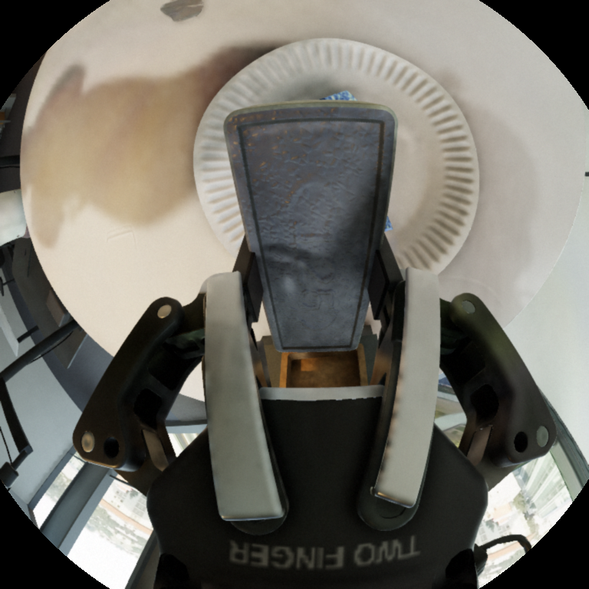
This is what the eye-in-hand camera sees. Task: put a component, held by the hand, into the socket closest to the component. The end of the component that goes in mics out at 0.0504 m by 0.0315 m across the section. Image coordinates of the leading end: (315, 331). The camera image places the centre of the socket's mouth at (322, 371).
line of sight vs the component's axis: 33 deg
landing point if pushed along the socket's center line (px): (321, 349)

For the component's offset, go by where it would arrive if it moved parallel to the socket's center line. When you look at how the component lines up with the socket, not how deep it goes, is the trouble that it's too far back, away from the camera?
Yes

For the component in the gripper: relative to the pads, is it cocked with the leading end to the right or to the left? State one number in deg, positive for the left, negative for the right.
-1
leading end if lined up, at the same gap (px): (316, 356)

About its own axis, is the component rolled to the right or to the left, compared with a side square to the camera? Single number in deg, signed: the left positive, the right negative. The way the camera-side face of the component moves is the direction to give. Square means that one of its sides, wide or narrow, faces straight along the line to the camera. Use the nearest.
-1

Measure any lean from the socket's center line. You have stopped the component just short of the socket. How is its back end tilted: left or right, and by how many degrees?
Right, 10°

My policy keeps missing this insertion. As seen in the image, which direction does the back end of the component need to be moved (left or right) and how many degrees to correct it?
Left, 10 degrees
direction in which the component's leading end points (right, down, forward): [0.07, 0.67, 0.74]
